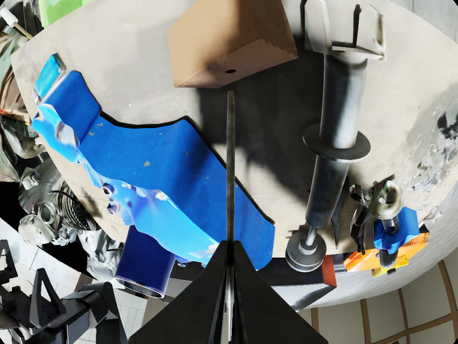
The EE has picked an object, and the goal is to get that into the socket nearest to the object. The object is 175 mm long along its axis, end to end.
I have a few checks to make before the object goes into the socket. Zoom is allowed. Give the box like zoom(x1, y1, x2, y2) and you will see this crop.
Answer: zoom(170, 50, 270, 150)
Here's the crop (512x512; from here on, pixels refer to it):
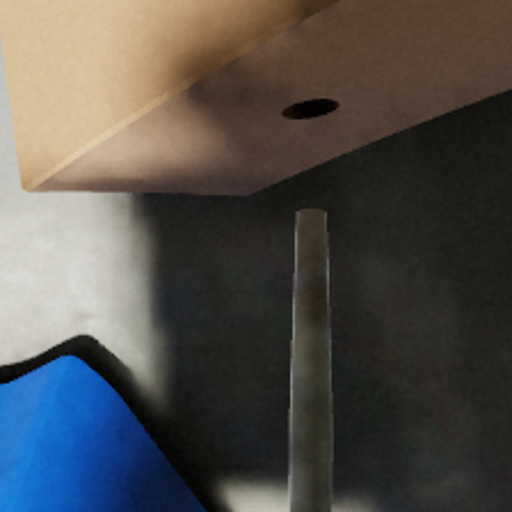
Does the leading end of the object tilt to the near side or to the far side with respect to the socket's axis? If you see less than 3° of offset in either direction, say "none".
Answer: Far side
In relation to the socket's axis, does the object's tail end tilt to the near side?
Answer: Yes
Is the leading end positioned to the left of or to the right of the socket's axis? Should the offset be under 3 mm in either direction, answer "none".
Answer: none
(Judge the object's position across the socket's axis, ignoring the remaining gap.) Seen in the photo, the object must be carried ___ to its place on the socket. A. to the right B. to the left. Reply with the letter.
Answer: A
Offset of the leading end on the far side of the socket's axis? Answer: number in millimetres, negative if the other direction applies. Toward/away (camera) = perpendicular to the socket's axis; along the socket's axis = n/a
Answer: 0
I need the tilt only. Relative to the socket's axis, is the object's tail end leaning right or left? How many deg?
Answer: Left, 10°
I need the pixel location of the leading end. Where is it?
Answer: (311, 212)
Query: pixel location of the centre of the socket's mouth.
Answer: (310, 109)
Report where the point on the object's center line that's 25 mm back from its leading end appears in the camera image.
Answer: (310, 458)
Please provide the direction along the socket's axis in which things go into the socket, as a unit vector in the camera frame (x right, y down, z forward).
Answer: [-0.17, -0.97, -0.18]
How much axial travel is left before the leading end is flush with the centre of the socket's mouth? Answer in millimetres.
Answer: 11 mm
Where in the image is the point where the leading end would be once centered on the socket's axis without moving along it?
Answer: (329, 210)
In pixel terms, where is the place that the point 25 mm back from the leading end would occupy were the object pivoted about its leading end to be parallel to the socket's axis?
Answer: (354, 454)
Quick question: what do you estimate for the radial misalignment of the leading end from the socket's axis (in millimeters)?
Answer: 2 mm
